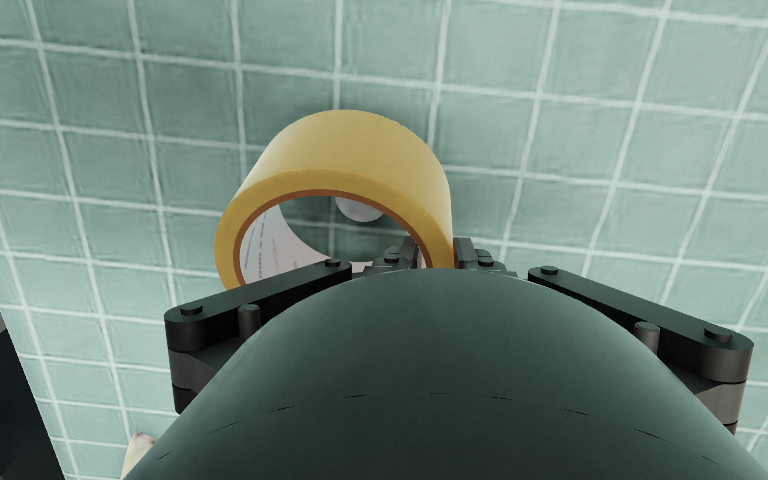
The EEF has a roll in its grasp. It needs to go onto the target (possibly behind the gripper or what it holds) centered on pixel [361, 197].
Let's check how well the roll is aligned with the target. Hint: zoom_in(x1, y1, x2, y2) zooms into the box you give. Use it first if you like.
zoom_in(210, 50, 490, 330)
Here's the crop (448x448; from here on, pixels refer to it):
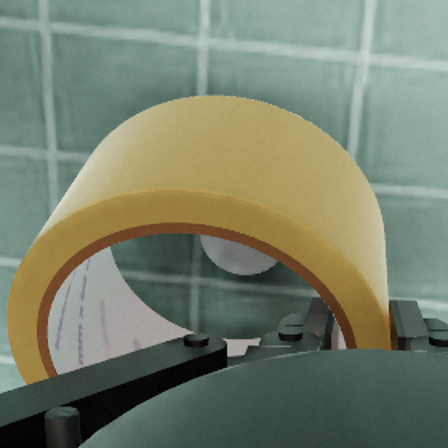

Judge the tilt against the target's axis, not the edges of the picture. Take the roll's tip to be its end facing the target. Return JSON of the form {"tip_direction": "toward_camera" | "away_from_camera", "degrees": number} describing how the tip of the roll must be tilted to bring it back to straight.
{"tip_direction": "away_from_camera", "degrees": 11}

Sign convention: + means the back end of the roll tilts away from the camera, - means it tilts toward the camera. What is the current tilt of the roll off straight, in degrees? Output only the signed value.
+11

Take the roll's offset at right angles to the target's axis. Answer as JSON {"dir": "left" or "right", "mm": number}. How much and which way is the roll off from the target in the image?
{"dir": "left", "mm": 3.8}
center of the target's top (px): (243, 236)
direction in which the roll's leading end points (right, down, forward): [0.09, -0.59, 0.80]
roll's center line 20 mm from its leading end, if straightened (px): (218, 271)
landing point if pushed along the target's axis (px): (231, 231)
